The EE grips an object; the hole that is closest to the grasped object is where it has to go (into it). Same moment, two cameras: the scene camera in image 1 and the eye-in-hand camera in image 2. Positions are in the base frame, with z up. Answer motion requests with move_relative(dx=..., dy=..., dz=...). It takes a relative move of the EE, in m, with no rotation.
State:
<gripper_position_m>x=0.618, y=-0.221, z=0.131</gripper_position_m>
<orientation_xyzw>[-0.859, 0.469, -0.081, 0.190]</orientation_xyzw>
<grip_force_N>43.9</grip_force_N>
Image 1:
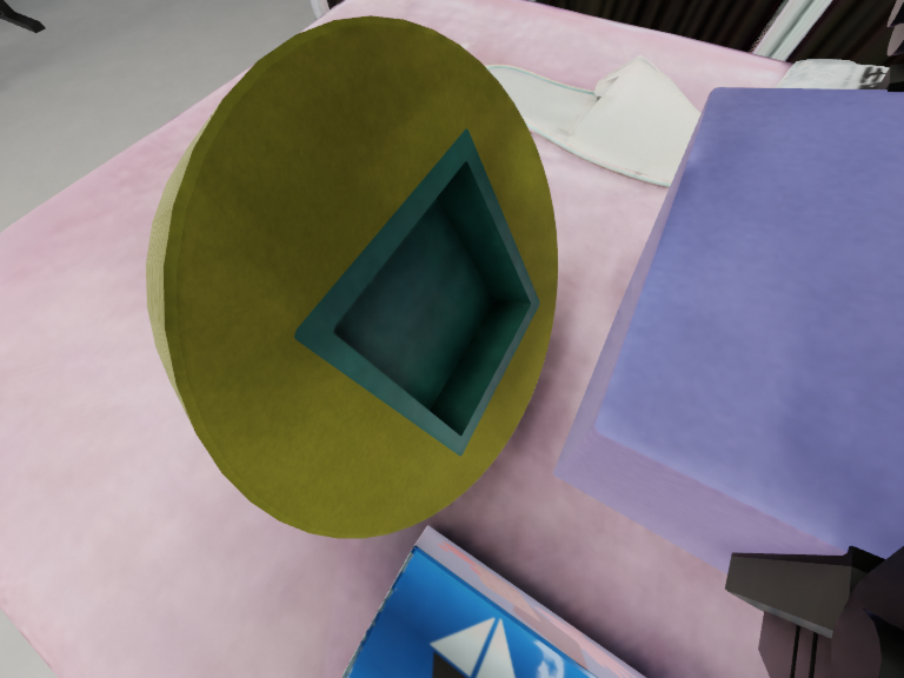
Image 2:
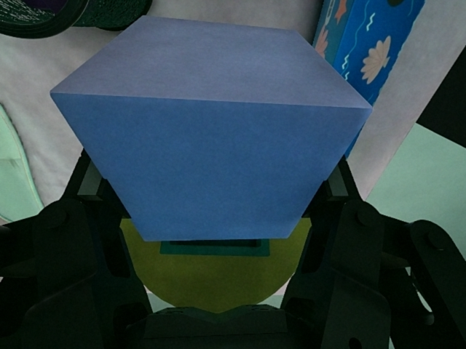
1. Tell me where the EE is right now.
x=0.618, y=-0.221, z=0.131
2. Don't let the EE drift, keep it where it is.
move_relative(dx=0.000, dy=0.000, dz=0.000)
